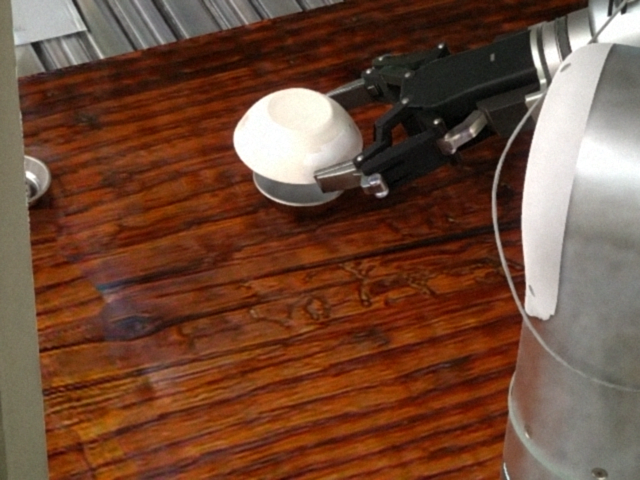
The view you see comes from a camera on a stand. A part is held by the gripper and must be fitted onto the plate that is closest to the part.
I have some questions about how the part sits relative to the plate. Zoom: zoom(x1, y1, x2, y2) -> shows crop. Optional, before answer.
zoom(150, 40, 380, 270)
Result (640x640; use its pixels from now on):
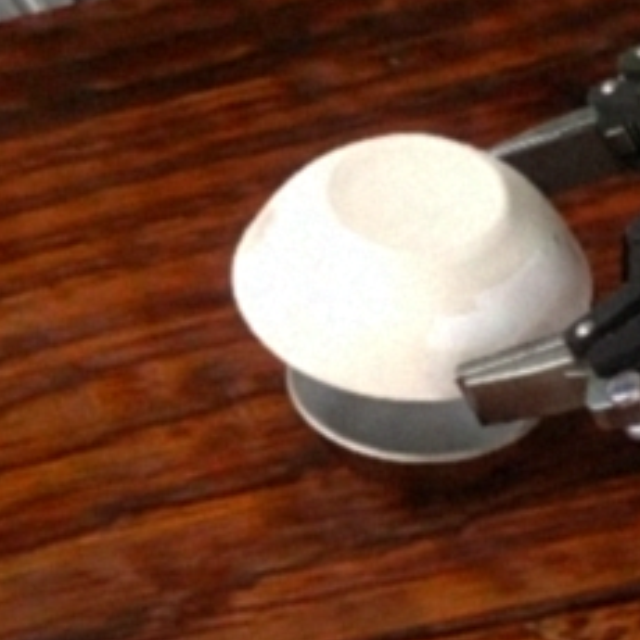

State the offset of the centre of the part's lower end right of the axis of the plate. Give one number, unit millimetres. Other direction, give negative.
-3

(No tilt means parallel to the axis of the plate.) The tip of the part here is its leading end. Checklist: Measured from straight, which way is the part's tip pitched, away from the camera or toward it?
The tip is pitched 3° away from the camera.

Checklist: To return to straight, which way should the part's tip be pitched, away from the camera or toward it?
The tip should be pitched 3° toward the camera.

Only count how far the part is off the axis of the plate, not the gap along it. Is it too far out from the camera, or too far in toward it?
Too far in toward the camera, 4 mm.
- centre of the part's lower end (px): [412, 282]
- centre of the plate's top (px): [421, 372]
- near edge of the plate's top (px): [418, 460]
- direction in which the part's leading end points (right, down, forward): [-0.03, 0.72, 0.69]
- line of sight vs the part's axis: 49°
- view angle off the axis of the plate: 51°
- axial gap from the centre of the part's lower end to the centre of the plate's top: 36 mm
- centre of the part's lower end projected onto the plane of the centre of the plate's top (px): [409, 381]
